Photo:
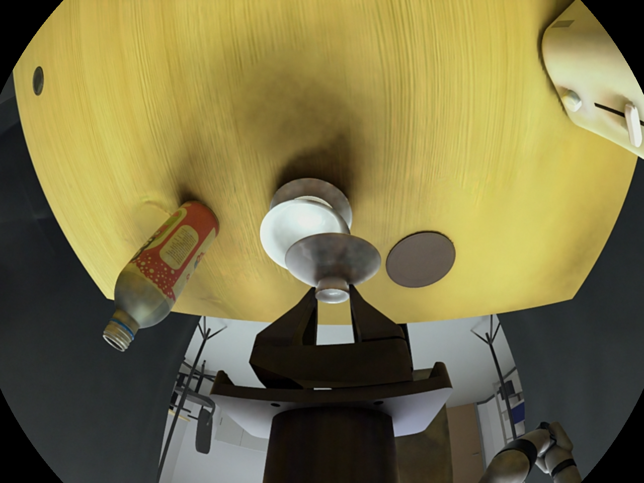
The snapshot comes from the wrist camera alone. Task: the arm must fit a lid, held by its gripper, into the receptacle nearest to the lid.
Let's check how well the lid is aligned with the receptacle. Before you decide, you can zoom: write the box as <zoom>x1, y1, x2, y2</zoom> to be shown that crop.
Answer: <zoom>200, 100, 470, 370</zoom>
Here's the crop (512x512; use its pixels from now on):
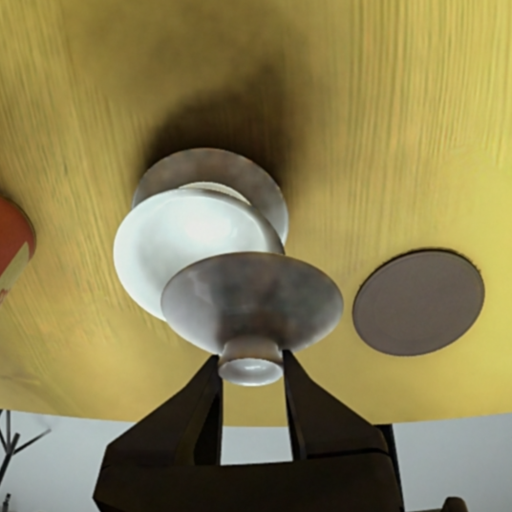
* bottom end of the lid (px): [252, 309]
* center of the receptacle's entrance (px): [198, 266]
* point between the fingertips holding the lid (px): [251, 363]
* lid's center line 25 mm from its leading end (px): [250, 364]
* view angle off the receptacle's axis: 38°
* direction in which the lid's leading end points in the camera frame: [0.04, -0.78, 0.62]
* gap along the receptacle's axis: 42 mm
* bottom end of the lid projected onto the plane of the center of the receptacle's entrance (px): [256, 250]
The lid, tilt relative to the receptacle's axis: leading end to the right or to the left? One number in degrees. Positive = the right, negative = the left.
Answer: -4
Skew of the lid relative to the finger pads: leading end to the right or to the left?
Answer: right
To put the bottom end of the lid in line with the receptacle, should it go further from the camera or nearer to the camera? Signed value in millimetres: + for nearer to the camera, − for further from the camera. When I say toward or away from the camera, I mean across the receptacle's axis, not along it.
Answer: -15
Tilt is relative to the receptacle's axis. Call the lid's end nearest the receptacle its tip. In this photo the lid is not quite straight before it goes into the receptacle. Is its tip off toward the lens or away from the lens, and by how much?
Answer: Toward the lens, 14°
